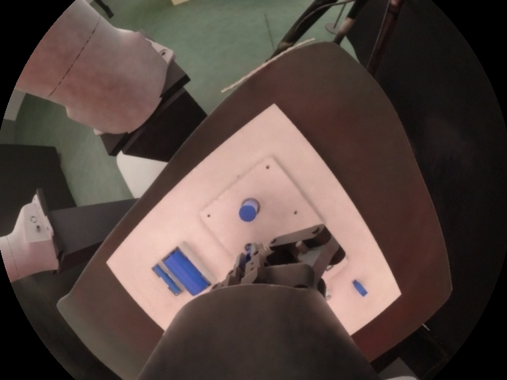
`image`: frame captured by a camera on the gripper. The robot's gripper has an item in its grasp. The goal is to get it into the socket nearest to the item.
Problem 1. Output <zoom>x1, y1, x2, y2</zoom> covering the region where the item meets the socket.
<zoom>210, 210, 310, 310</zoom>
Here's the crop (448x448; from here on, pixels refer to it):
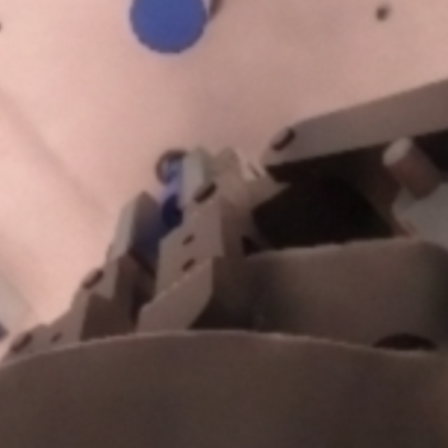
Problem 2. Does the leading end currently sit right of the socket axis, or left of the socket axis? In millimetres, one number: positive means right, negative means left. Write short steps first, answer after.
Leading end at [181, 172], socket at [179, 170]
Gap along the axis ≈ 1.8 mm
Pushed straight in, it lands at [182, 169]
Its miss has a component of 2.8 px right
Scale that way ≈ 3.74 px/mm
Offset = 2.8 / 3.74 = 0.7 mm
So: 0.7
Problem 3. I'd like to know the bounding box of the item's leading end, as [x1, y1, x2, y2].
[166, 157, 197, 185]
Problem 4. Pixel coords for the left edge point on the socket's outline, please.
[163, 167]
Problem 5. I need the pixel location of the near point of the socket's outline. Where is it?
[182, 155]
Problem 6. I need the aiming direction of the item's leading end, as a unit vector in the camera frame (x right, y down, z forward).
[-0.06, -0.04, 1.00]
